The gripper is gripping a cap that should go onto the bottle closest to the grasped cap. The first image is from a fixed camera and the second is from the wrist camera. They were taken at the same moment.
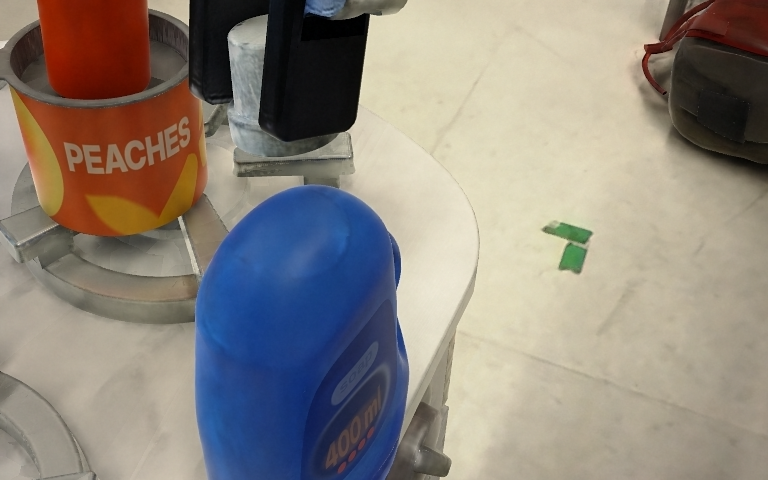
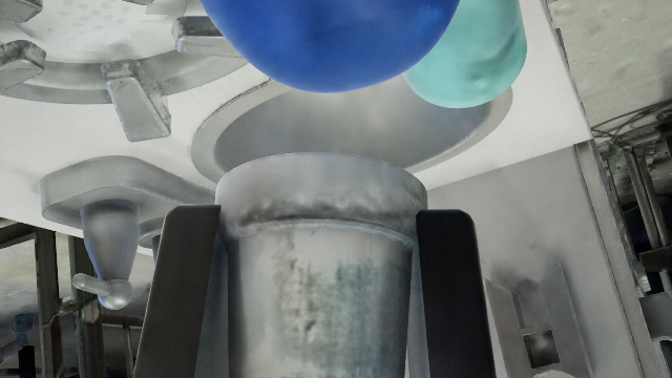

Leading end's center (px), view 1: (287, 130)
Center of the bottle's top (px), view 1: (302, 209)
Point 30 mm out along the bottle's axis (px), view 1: (296, 107)
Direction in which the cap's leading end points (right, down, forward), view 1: [0.08, 0.82, 0.57]
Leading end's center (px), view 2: (322, 194)
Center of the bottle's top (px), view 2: (352, 63)
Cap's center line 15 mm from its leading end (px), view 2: (318, 316)
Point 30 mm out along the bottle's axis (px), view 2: (398, 282)
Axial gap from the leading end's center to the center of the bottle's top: 18.2 mm
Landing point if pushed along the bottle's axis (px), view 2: (297, 62)
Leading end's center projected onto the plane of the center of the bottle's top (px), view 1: (291, 189)
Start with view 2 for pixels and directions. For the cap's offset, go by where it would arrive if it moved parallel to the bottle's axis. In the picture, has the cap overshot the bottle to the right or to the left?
It has overshot to the left.
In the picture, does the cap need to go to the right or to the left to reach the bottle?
It needs to go to the right.
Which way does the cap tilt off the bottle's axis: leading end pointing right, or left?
Right
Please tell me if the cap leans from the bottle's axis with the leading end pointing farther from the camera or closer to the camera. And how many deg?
3.8° farther
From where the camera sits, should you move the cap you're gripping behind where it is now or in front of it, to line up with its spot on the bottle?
Behind
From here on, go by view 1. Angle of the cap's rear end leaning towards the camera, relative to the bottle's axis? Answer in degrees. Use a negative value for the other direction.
-10.9
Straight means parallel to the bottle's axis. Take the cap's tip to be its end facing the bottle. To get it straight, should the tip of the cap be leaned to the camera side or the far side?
Lean it 10.9° to the far side.
